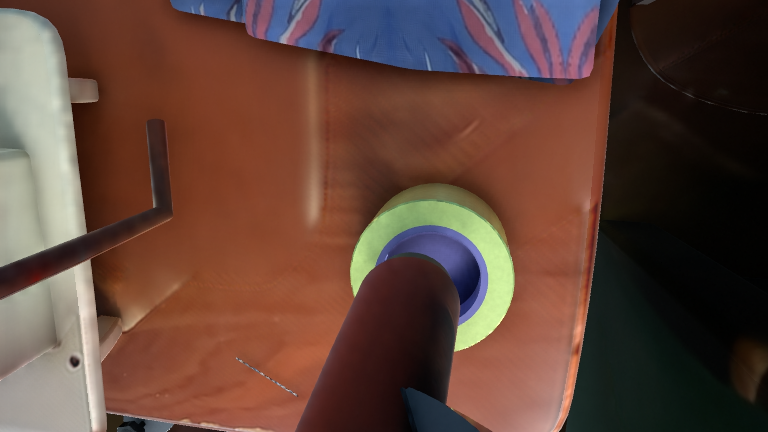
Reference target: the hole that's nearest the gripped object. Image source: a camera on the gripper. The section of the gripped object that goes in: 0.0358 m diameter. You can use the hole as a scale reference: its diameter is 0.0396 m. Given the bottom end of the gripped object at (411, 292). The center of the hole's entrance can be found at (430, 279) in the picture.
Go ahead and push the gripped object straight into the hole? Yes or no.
No. Shift the gripped object 5.5 mm right and 2.3 mm towards the camera. Then guide it straight in.

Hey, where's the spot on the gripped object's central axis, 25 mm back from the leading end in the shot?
(403, 320)

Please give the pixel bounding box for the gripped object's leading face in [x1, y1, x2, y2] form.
[370, 252, 454, 332]

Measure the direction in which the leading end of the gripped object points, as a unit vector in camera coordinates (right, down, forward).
[0.17, -0.21, 0.96]

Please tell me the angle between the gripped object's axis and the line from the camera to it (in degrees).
22 degrees

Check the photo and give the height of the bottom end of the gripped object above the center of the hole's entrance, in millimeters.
11.7 mm

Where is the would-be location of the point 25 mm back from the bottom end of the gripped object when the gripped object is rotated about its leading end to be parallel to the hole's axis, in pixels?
(403, 322)

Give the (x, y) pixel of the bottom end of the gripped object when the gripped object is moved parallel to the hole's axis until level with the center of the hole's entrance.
(415, 281)

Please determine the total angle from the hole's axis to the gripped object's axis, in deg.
1 degree
